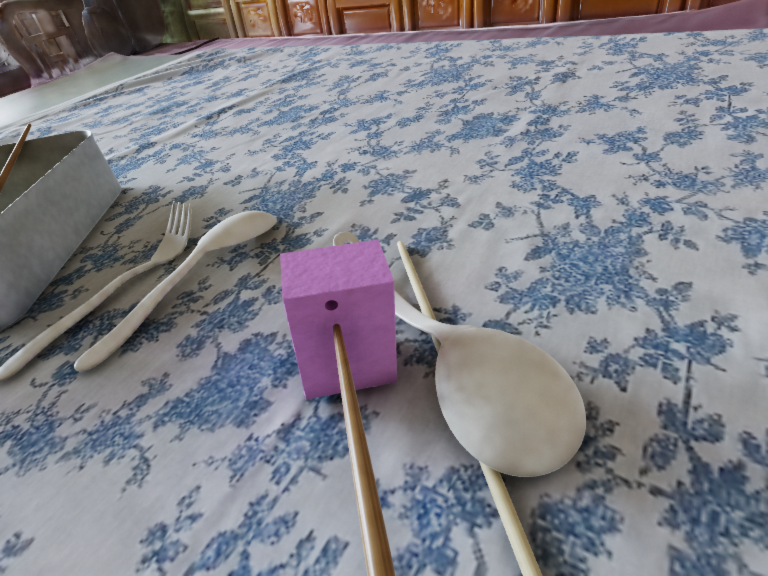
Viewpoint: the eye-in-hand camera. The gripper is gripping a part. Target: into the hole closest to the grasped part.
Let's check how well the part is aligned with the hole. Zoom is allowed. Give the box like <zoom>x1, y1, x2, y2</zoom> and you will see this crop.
<zoom>270, 280, 370, 380</zoom>
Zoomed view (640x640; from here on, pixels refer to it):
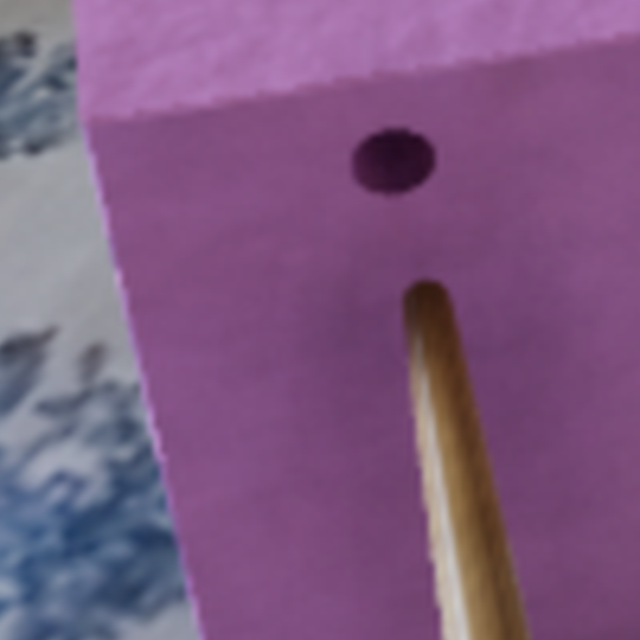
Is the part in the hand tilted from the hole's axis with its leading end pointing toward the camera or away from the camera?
away
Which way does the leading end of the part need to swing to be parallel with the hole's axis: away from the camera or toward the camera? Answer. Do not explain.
toward
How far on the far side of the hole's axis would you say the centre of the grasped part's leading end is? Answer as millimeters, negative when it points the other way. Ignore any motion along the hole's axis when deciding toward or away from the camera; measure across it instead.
8.4
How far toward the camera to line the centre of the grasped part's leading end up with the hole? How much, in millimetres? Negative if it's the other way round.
8.4
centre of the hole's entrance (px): [392, 162]
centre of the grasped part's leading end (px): [425, 294]
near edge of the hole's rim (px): [386, 129]
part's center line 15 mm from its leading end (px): [452, 443]
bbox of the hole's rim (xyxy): [350, 128, 435, 195]
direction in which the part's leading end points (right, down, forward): [-0.19, -0.50, 0.85]
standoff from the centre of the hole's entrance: 2.9 mm
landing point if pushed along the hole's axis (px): [419, 263]
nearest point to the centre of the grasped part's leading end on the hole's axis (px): [398, 192]
